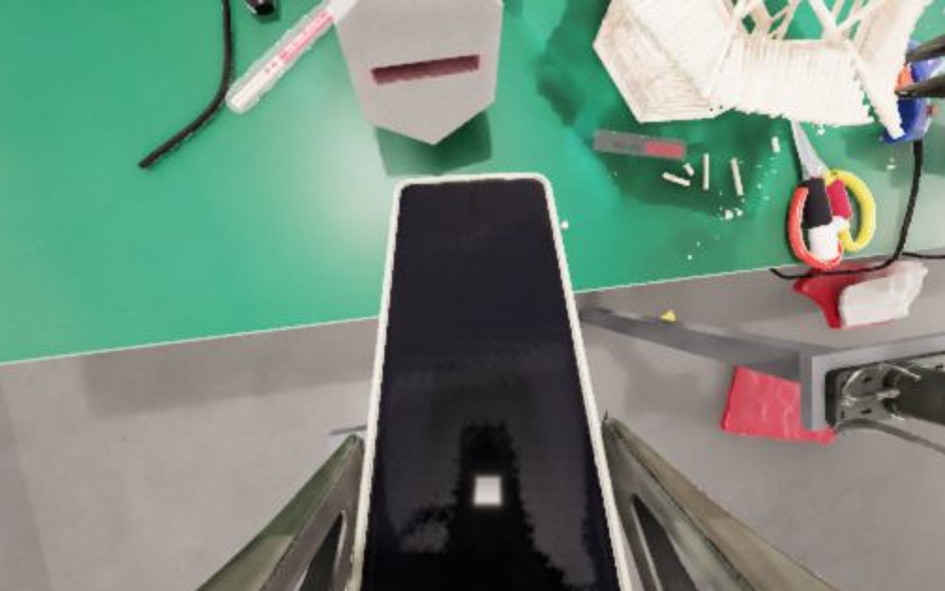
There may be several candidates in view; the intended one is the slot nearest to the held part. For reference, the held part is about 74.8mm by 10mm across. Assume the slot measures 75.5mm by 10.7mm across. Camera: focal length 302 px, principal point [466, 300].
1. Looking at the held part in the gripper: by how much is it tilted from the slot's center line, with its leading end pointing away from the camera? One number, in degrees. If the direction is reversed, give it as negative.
6

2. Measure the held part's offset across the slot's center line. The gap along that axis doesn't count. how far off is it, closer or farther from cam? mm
closer, 13.2 mm

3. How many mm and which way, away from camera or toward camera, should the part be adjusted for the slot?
13.2 mm away from the camera.

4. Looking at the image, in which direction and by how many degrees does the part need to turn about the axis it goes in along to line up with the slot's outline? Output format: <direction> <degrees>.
clockwise 3

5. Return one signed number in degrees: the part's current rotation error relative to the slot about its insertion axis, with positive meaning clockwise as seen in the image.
-3
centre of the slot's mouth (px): [427, 69]
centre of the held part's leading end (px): [471, 181]
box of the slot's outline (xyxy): [370, 53, 479, 85]
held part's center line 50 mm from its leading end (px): [475, 266]
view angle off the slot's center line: 29 deg
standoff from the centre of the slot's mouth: 121.0 mm
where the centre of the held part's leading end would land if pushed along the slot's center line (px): [423, 47]
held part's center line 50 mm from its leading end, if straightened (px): [501, 265]
